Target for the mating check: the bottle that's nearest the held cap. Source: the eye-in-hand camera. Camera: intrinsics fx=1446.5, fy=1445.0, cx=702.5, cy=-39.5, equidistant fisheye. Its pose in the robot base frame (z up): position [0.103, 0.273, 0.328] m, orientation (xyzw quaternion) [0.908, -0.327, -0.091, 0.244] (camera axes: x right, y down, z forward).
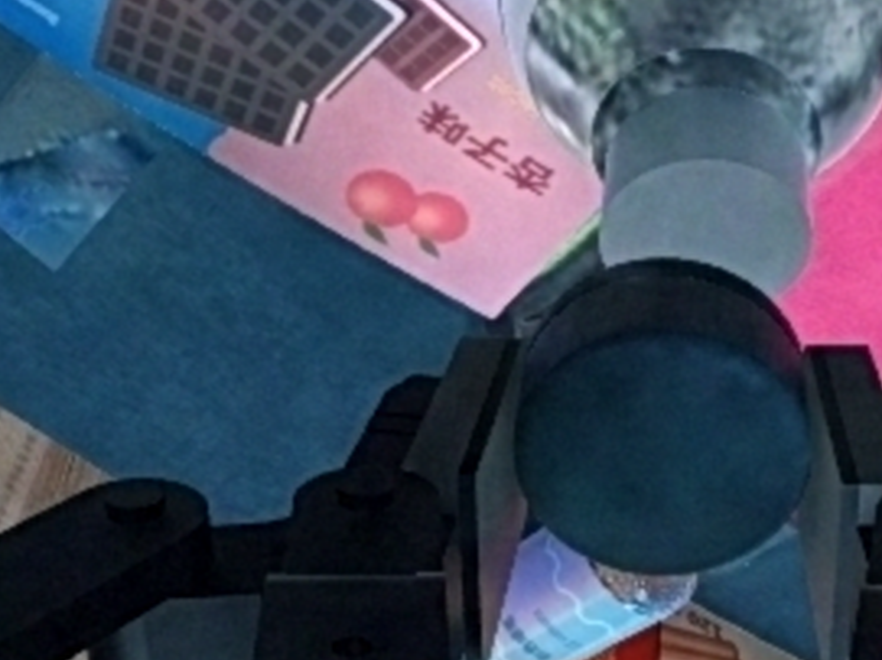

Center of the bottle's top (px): (706, 243)
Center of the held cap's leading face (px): (664, 381)
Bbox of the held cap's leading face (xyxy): [523, 254, 806, 496]
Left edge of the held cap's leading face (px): (523, 376)
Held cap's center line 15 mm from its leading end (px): (662, 453)
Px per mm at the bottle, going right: 8.0
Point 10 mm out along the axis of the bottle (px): (705, 298)
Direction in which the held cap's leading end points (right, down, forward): [-0.01, -0.24, 0.97]
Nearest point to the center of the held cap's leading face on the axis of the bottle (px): (705, 385)
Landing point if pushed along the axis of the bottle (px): (669, 239)
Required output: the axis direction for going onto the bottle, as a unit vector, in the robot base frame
[0.00, 0.00, -1.00]
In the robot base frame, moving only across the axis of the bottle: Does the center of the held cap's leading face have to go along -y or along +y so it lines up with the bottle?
-y
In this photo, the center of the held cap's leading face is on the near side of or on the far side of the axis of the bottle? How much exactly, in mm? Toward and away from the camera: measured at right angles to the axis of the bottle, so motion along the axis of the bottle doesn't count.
Near side, 0.6 mm
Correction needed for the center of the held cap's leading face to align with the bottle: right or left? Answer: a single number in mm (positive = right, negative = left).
4.5
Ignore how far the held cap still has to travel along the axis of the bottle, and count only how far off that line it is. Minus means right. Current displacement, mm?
4.5 mm
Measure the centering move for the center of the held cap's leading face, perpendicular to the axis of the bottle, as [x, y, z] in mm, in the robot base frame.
[3.1, -3.4, 0.0]
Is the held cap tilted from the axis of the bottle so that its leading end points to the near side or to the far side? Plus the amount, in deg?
Far side, 17°
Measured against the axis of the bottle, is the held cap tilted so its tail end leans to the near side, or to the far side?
Near side
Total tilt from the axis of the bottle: 17°
